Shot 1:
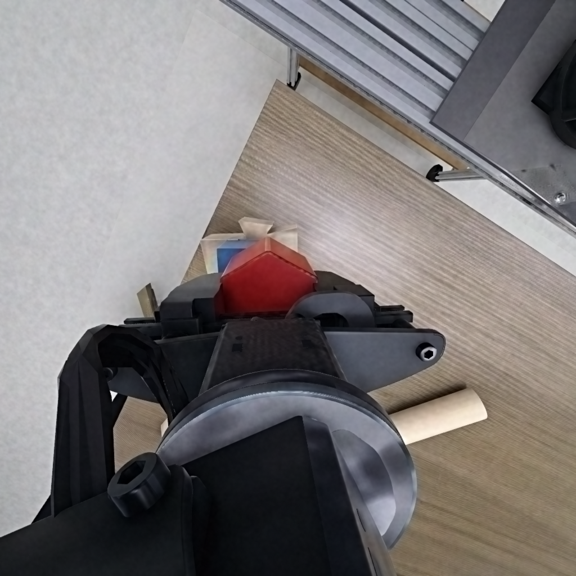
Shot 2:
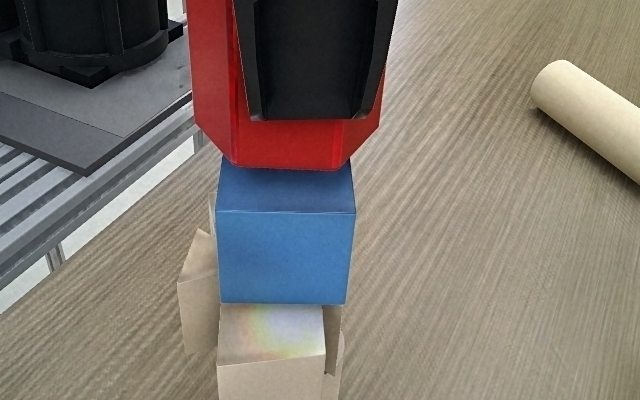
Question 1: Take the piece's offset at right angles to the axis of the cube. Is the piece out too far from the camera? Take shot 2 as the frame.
Yes

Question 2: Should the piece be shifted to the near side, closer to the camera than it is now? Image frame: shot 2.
Yes

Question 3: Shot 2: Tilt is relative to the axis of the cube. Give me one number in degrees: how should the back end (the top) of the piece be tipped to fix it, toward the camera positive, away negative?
+3°

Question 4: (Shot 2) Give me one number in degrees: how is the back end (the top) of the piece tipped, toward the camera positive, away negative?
-3°
